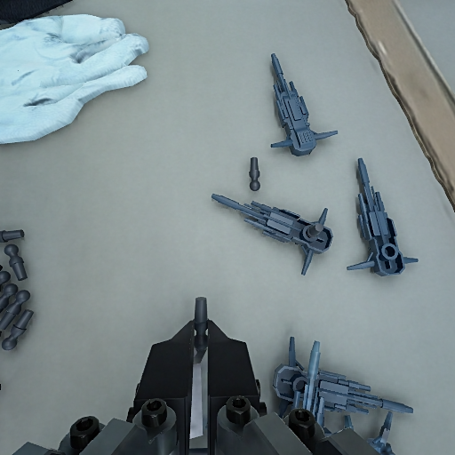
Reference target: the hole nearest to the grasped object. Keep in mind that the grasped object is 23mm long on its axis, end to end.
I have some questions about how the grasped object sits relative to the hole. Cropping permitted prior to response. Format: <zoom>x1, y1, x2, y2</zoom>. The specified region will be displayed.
<zoom>130, 270, 260, 400</zoom>
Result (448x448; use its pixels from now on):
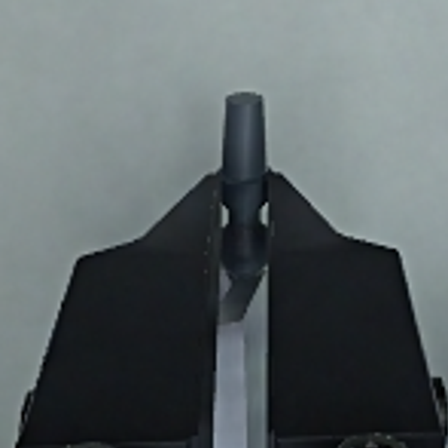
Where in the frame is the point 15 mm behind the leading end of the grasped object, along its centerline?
[244, 160]
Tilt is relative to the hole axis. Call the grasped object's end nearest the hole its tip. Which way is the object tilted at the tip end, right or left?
Left
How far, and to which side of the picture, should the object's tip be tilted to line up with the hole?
2° to the right
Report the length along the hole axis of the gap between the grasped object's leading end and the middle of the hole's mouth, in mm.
0.0
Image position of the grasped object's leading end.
[244, 274]
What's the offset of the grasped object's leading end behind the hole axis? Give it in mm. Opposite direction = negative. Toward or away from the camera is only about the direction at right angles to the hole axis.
1.6
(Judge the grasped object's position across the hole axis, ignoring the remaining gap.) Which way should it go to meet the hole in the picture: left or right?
Left
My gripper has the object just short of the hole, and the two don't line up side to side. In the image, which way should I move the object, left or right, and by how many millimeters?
Left, 8.2 mm
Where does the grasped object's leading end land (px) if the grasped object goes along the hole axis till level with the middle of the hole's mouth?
[244, 274]
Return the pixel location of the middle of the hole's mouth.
[179, 287]
